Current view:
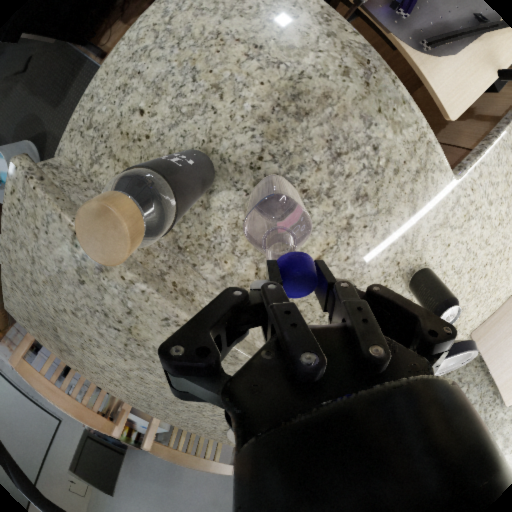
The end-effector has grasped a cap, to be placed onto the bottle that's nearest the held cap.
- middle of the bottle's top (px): [280, 253]
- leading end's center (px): [294, 266]
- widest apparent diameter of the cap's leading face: 41 px
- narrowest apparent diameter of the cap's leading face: 29 px
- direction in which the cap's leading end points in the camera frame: [-0.01, -0.67, 0.75]
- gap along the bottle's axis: 25 mm
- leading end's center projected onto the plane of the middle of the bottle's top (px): [291, 250]
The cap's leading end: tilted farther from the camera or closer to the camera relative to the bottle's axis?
closer
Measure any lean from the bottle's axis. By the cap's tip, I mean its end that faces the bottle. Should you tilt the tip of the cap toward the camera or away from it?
away
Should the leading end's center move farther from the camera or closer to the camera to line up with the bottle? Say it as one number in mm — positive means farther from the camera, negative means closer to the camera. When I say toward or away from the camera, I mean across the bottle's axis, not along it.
2
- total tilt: 13 deg
